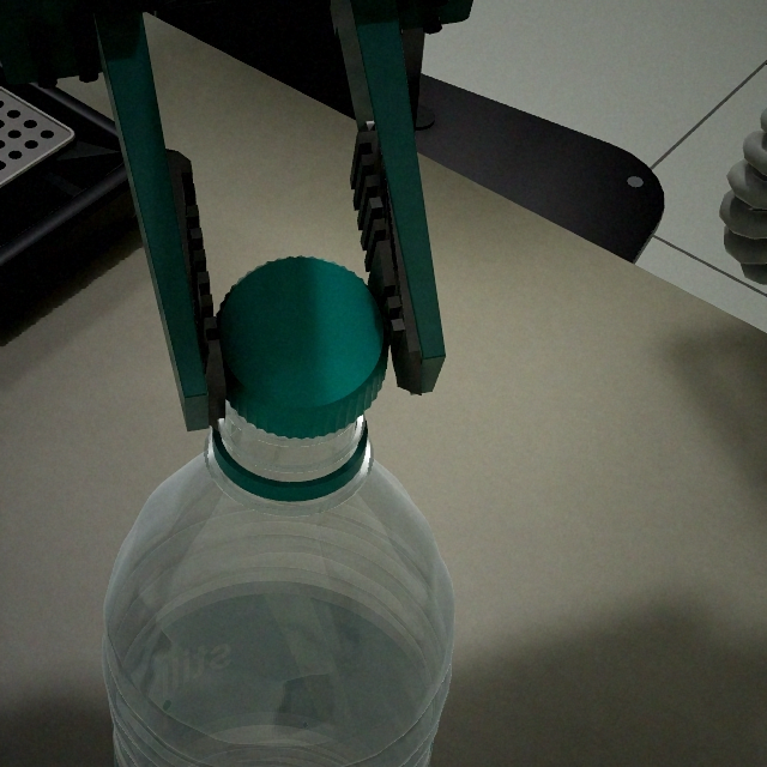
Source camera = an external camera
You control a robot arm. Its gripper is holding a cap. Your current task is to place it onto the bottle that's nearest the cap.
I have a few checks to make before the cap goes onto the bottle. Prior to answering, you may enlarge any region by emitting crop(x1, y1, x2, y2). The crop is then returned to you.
crop(180, 240, 500, 560)
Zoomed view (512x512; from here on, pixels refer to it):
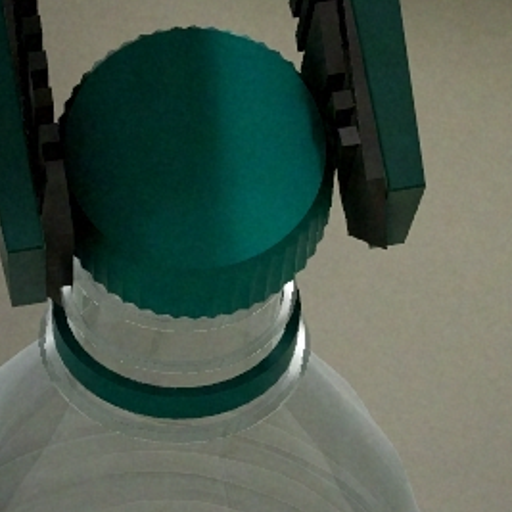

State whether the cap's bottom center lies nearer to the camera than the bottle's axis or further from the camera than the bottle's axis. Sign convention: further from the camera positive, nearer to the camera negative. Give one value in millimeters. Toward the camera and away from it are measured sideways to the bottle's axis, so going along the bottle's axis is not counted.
-2.6

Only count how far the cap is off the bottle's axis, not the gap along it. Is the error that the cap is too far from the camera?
No

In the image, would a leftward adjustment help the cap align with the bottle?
Yes

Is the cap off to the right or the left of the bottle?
It's off to the right.

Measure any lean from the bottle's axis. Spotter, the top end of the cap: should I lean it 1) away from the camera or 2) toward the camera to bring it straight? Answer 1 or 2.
1

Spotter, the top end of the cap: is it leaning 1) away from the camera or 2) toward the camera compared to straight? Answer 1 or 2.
2
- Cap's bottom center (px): (193, 189)
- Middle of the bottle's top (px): (180, 237)
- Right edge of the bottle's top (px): (300, 244)
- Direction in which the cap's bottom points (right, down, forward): [-0.06, 0.38, 0.92]
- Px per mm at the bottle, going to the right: 8.5
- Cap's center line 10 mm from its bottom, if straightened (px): (196, 127)
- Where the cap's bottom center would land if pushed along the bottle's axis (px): (189, 254)
